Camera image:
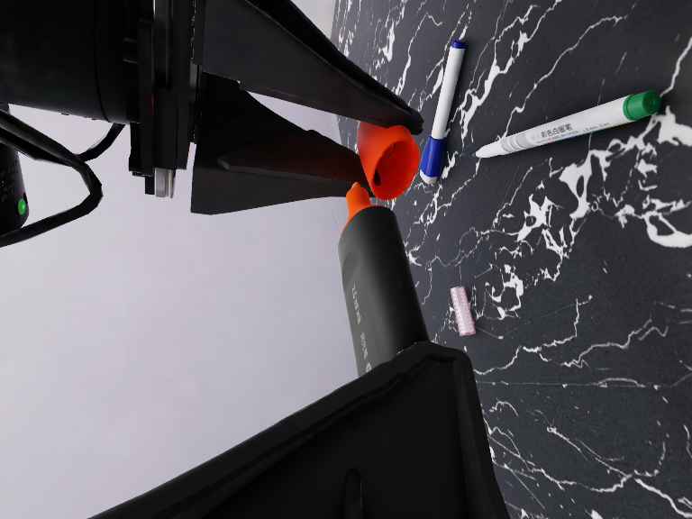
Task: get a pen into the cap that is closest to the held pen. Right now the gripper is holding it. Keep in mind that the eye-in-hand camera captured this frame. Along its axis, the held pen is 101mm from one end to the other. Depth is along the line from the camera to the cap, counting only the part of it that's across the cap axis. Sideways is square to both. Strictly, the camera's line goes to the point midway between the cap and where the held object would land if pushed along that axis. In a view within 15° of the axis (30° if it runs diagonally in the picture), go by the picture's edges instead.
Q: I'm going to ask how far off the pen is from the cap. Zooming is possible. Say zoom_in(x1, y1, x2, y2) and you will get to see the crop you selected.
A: zoom_in(250, 100, 480, 330)
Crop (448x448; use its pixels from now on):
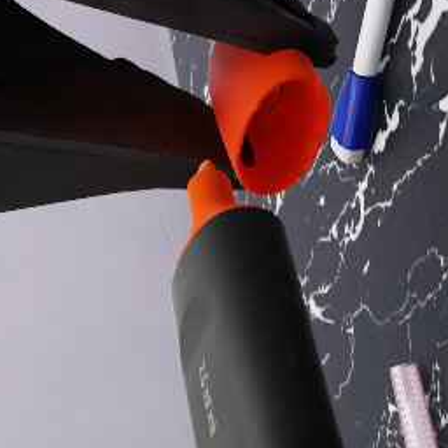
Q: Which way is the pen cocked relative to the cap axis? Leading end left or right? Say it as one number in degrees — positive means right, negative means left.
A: +5
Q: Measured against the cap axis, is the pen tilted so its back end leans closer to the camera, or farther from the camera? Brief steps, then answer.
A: Leading end at (204, 164)
50 mm back along its center line: (250, 383)
If it were straight, that would be at (274, 364)
The difference has a component of 9.4 px farther from the camera
At about 4.4 px/mm, that's 9.4 / 4.4 = 2.1 mm
Its back end leans asin(2.1 / 50) = 2° that way, so its leading end points closer to the camera
Final answer: Farther
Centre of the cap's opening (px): (282, 139)
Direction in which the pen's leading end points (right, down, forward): [-0.12, -0.75, 0.65]
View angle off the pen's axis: 39°
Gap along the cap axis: 2.9 mm
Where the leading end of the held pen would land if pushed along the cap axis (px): (201, 155)
